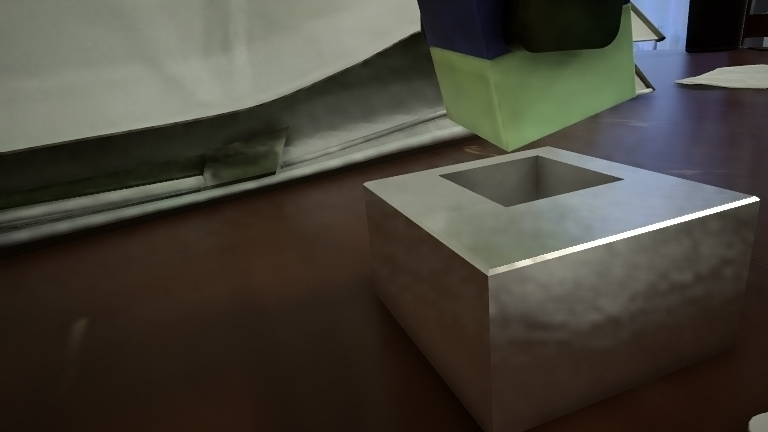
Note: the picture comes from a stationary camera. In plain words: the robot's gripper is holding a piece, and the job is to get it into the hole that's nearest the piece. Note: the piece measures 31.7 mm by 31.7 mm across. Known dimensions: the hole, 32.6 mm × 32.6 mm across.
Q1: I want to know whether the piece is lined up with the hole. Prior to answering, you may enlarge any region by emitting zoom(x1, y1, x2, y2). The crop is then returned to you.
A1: zoom(358, 0, 768, 410)
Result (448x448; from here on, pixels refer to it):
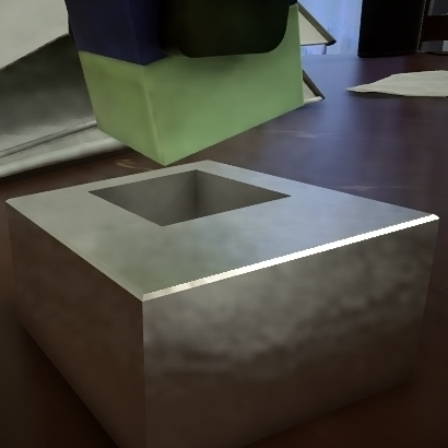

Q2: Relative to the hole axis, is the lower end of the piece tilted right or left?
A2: Right

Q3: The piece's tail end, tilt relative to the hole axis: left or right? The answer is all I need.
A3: Left

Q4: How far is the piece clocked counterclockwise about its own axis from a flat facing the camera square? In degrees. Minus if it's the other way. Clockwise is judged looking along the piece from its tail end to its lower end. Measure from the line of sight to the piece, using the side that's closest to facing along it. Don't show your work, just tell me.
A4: 29

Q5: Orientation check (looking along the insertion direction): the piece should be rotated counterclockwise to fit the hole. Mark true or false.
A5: True

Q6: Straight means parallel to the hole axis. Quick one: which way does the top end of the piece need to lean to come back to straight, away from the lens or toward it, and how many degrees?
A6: Away from the lens, 12°

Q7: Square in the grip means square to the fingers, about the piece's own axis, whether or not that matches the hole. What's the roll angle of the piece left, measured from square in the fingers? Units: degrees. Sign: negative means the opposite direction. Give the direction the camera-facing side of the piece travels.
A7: 4

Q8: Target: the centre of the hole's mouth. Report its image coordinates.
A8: (181, 193)

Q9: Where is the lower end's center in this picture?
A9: (191, 119)

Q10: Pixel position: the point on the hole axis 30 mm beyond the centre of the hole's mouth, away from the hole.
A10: (181, 57)

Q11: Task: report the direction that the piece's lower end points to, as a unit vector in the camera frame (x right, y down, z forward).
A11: [0.31, 0.83, 0.47]

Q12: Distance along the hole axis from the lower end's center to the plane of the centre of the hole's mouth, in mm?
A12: 16.9 mm

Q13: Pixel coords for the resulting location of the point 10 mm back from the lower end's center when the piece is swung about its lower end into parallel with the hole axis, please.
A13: (191, 72)

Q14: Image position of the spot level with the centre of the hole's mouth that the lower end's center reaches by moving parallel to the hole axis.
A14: (190, 193)
